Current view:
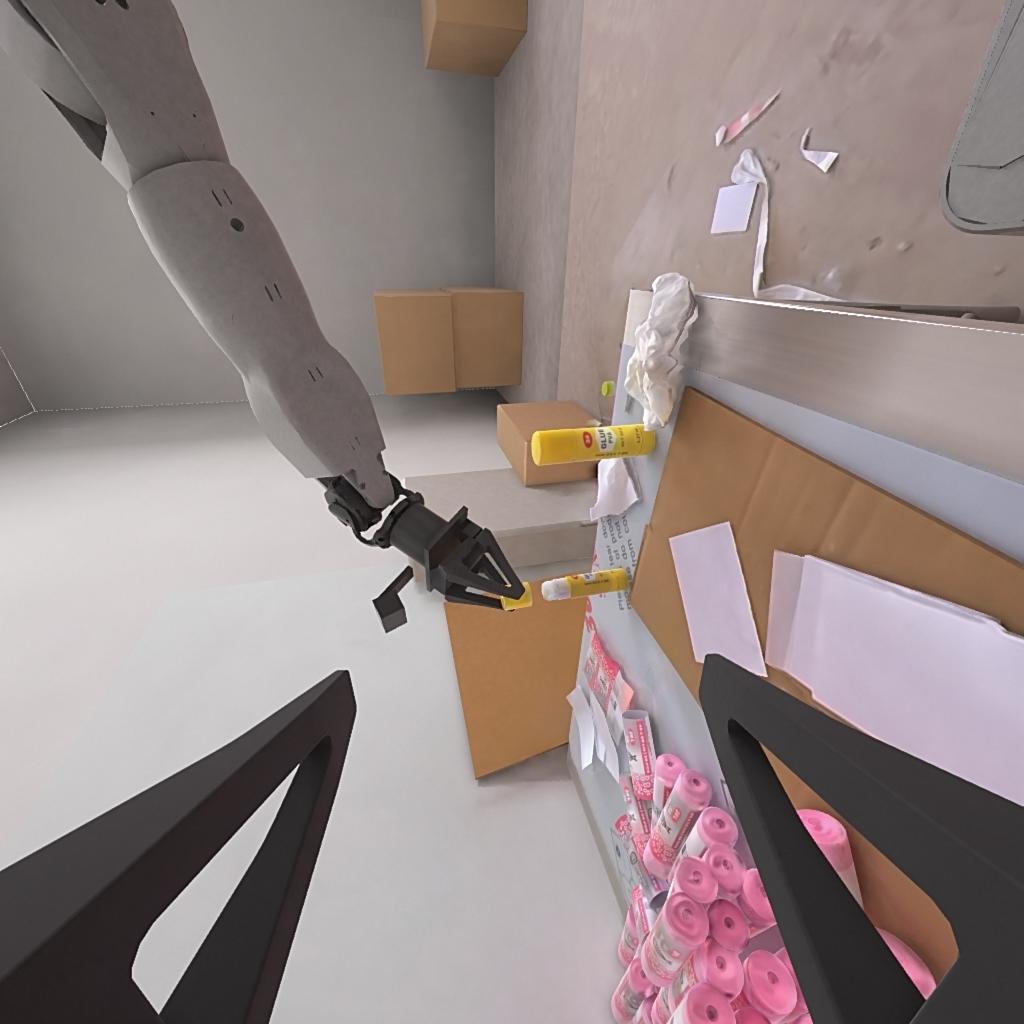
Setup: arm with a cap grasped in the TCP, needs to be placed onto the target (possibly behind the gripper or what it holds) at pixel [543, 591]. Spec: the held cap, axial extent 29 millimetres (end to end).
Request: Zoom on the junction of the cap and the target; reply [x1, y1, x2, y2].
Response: [470, 550, 570, 650]
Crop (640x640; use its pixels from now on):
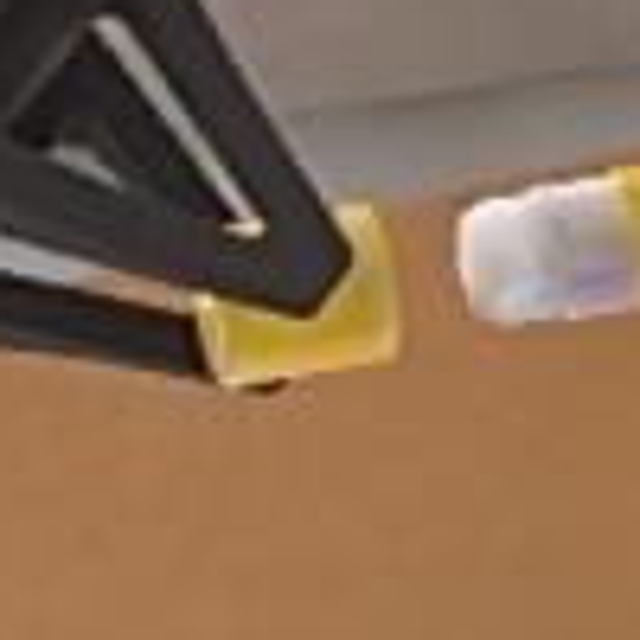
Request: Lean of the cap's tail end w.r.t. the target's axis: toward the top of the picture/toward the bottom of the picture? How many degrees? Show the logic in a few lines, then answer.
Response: Leading end at [376, 281]
20 mm back along its center line: [261, 301]
If it were straight, that would be at [261, 300]
The difference has a component of 1.3 px toward the bottom of the picture
At about 6.08 px/mm, that's 1.3 / 6.08 = 0.2 mm
Its tail end leans asin(0.2 / 20) = 1° that way, so its leading end points toward the top of the picture
Answer: Down, 1 degree
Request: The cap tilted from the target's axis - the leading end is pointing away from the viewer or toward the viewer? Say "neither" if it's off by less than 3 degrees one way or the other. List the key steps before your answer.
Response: If it were straight, the cap would be seen about 76° from end-on
It's seen about 76° from end-on
Its tail end leans 76 - 76 = 0°
Answer: neither
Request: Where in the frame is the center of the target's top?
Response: [467, 267]
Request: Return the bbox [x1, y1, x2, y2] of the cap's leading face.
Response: [354, 205, 398, 358]
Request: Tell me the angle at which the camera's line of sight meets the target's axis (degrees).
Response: 74 degrees
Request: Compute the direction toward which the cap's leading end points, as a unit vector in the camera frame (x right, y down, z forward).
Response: [0.97, -0.12, 0.23]
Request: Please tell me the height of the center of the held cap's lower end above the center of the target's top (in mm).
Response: 16.8 mm
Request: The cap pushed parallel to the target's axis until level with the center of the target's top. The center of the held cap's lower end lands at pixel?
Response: [470, 266]
